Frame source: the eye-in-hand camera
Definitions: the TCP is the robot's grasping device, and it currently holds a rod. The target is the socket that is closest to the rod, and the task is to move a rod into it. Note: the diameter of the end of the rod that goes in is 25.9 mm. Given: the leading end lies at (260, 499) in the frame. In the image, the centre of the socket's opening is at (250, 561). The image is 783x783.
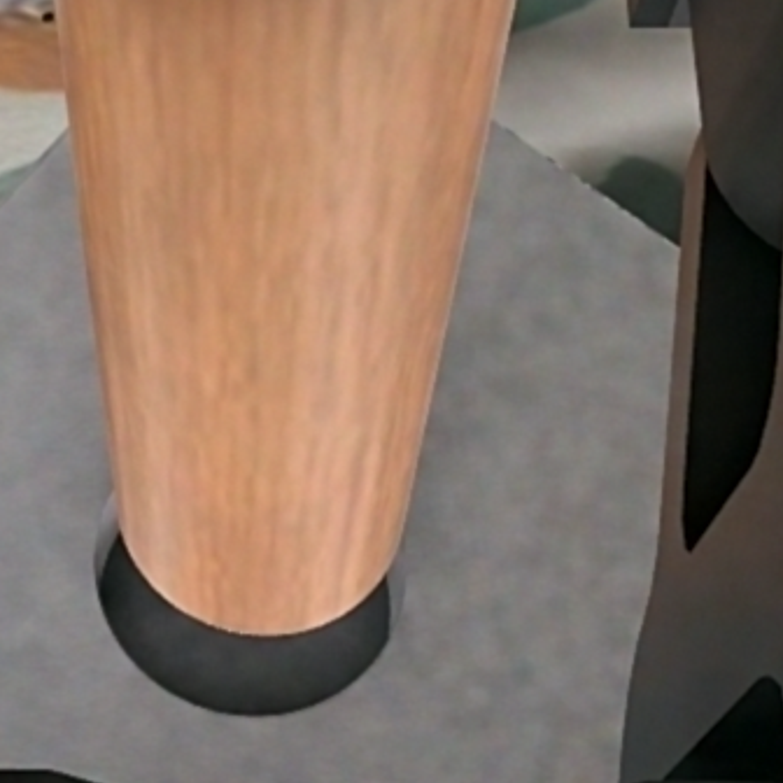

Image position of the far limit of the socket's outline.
(272, 414)

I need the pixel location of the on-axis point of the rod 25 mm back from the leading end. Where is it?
(267, 369)

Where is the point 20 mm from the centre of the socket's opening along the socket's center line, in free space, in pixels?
(259, 500)

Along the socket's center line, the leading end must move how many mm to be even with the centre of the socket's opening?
21 mm

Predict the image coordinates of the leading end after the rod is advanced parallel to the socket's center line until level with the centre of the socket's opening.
(251, 563)

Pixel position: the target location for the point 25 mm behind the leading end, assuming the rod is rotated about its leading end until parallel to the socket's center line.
(274, 405)

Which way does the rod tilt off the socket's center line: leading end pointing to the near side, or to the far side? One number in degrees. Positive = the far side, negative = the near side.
-7

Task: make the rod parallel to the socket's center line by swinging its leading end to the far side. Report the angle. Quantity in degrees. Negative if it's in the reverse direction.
+7

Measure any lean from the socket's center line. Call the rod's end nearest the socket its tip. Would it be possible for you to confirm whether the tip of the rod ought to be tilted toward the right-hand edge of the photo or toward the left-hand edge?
It ought to be tilted toward the left-hand edge.

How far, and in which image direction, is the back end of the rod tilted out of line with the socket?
2° to the left
